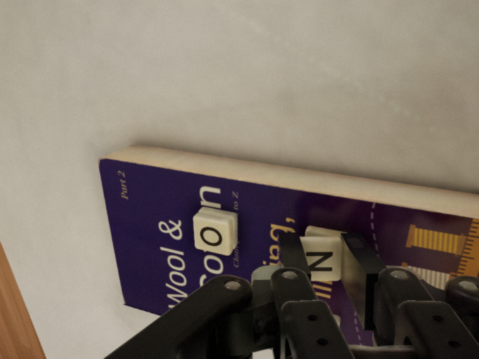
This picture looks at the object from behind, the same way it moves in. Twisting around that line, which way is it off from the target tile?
Counterclockwise.
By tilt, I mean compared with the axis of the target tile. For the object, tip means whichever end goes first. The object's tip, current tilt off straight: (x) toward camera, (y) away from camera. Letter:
y
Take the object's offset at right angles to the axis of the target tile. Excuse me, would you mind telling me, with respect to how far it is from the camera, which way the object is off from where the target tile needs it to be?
Too near the camera
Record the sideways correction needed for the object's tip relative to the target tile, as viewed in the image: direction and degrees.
Right, 17°
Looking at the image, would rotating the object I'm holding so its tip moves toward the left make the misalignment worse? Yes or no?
Yes
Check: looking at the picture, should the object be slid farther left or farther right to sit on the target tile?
Farther right
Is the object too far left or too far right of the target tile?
left
